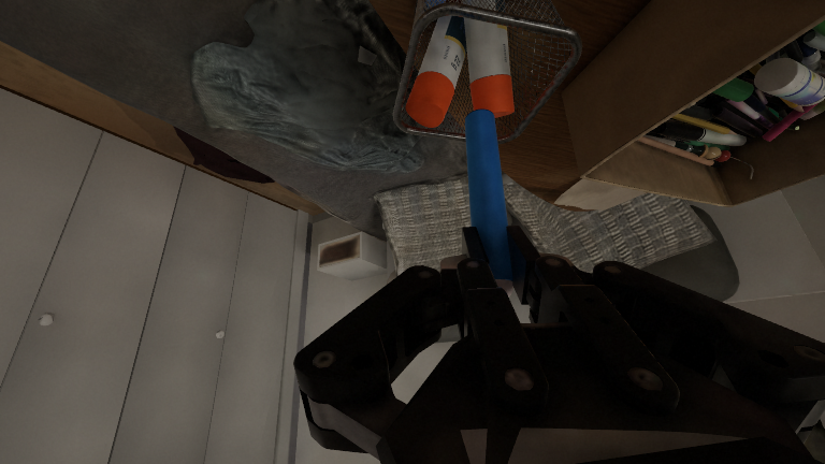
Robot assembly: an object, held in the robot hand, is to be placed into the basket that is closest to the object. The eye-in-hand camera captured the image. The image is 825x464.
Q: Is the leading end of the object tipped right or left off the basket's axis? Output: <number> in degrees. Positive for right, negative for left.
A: +1
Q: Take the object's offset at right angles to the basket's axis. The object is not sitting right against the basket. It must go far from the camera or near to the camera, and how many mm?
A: Far from the camera, by 9 mm.
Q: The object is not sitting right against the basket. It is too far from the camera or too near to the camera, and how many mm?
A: Too near to the camera, by 9 mm.
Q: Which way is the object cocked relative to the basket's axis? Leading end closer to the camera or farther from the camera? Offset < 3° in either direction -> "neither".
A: neither
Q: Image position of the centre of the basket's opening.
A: (476, 92)
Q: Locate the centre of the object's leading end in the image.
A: (479, 119)
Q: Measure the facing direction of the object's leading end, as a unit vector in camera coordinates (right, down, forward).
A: [0.00, -0.92, 0.39]
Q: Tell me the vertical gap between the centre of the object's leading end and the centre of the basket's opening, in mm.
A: 29 mm
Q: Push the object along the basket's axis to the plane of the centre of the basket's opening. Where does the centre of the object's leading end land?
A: (475, 82)
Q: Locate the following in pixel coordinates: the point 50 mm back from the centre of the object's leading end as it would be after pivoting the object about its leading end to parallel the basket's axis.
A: (487, 196)
